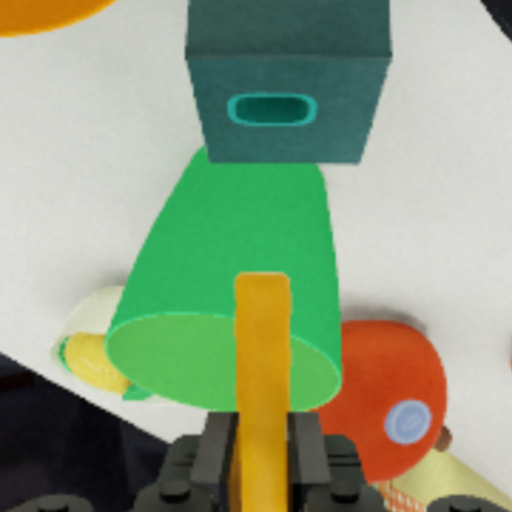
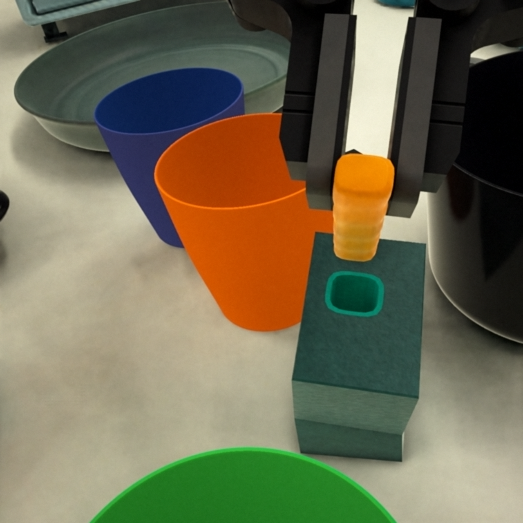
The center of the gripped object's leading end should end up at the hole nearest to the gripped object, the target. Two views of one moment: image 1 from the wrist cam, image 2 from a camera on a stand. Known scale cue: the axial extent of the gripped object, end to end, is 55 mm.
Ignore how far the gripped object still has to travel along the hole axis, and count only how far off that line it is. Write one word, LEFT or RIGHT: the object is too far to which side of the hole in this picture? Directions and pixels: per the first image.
LEFT
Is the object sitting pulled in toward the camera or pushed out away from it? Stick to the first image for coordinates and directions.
Pushed out away from the camera, 4.0 mm.
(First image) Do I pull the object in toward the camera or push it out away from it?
Pull it in toward the camera, 4.0 mm.
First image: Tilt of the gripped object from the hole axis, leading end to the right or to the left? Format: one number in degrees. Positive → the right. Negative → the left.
0
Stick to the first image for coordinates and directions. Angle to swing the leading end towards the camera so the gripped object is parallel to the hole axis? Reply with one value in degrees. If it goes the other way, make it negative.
-19
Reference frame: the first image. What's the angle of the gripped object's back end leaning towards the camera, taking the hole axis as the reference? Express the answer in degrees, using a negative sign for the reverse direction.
-19
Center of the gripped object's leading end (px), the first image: (262, 273)
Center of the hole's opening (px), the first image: (272, 110)
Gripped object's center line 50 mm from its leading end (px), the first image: (263, 504)
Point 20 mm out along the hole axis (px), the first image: (270, 200)
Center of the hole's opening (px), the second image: (354, 293)
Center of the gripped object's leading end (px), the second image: (354, 245)
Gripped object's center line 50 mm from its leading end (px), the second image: (362, 182)
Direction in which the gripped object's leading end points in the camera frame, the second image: [0.12, 0.23, 0.97]
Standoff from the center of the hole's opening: 34.3 mm
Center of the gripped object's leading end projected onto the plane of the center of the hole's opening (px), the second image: (348, 303)
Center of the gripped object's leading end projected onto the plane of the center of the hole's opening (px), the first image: (264, 117)
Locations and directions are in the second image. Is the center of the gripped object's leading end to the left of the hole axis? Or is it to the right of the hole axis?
Left
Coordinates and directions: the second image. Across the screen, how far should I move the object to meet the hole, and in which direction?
1.7 mm to the right
